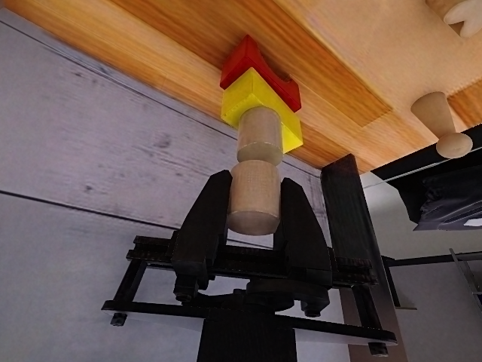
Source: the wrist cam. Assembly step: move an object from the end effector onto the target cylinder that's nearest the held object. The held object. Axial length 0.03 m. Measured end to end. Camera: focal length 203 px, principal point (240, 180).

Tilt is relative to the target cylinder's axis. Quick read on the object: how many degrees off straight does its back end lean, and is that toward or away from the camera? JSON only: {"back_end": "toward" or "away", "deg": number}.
{"back_end": "toward", "deg": 6}
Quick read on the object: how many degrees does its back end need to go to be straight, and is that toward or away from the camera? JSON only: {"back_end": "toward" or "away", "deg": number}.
{"back_end": "away", "deg": 6}
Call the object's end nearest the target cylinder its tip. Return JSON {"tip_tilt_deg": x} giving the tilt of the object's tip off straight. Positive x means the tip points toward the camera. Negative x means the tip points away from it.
{"tip_tilt_deg": -6}
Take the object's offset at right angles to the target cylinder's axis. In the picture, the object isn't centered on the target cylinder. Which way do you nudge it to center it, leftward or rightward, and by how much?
Rightward, 2.7 mm
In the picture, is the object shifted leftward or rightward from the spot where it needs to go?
It's shifted leftward.
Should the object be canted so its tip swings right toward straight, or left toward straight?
Left
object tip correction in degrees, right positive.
-2
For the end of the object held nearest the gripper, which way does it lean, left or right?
left
